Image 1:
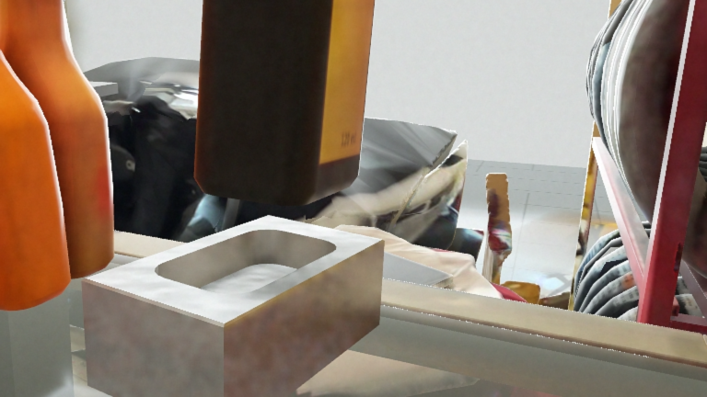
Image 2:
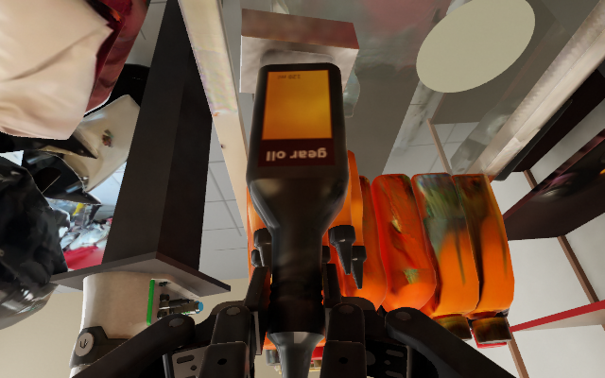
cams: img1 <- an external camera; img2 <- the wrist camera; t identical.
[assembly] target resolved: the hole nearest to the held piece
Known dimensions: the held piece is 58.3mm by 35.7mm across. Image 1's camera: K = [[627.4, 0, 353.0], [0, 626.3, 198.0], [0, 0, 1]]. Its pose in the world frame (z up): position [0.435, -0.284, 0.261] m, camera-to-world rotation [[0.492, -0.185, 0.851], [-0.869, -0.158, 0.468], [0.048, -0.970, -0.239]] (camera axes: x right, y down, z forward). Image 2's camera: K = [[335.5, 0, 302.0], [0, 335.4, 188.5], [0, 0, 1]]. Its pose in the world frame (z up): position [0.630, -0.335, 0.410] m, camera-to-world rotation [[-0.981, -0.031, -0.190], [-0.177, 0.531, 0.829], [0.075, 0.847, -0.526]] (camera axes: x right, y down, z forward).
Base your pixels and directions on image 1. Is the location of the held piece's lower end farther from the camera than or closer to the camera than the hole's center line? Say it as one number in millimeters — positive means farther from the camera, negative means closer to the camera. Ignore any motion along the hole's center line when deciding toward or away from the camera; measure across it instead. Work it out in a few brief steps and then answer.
Image 1: leading end at (282, 188), hole at (252, 256)
Image 2: leading end at (299, 81), hole at (297, 71)
Let g be the gap along the axis, d the offset away from image 1's camera, and s the offset to the right in image 1
s ≈ 9.2 mm
In image 1 it looks 20.9 mm out along the axis: 0.94 g + 0.33 d - 0.01 s = 20.9
In image 2 it looks 1.1 mm across the axis (right is positive): -0.92 d - 0.39 s = 1.1
Solving: g = 24.1 mm, d = -5.1 mm
So: -5.1

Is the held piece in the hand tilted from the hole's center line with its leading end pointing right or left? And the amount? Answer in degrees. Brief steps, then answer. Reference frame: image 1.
Leading end at (282, 188)
50 mm back along its center line: (295, 20)
If it were straight, that would be at (286, 18)
The difference has a component of 9.4 px right
At about 3.47 px/mm, that's 9.4 / 3.47 = 2.7 mm
Its back end leans asin(2.7 / 50) = 3° that way, so its leading end points left
So: 3° left

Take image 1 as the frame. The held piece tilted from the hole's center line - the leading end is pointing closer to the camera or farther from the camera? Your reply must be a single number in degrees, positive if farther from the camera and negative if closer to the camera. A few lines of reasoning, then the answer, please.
If it were straight, the held piece would be seen about 77° from end-on
It's seen about 81° from end-on
Its back end leans 81 - 77 = 4° farther from the camera, so its leading end points closer to the camera
So: -4

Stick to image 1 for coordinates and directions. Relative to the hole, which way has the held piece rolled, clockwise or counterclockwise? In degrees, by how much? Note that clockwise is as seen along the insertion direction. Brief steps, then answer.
Across its leading end, its midline runs from (234, 181) to (333, 195)
Matched to the hole, that would run from (241, 180) to (328, 196)
So it's rolled about 13° counterclockwise
So: 13° counterclockwise

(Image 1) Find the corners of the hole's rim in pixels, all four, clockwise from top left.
(140, 270), (263, 226), (347, 244), (236, 299)

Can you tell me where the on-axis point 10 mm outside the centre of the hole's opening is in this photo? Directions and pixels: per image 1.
(252, 227)

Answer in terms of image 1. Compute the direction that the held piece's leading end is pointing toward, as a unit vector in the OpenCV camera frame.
[-0.09, 0.98, 0.17]

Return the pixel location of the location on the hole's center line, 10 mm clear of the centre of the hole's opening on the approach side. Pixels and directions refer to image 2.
(297, 80)

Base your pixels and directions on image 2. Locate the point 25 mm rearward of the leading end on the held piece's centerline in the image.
(299, 106)

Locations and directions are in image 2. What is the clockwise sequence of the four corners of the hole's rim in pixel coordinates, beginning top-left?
(261, 47), (339, 55), (327, 92), (257, 86)

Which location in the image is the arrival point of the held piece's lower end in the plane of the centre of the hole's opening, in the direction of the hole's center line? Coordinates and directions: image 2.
(297, 60)

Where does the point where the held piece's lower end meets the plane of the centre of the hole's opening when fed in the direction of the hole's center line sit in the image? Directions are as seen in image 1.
(281, 262)

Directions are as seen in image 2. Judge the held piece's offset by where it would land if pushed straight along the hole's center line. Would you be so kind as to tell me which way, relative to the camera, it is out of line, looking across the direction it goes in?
Toward the camera

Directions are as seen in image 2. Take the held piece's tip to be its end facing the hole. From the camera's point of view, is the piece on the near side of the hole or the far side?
The near side.
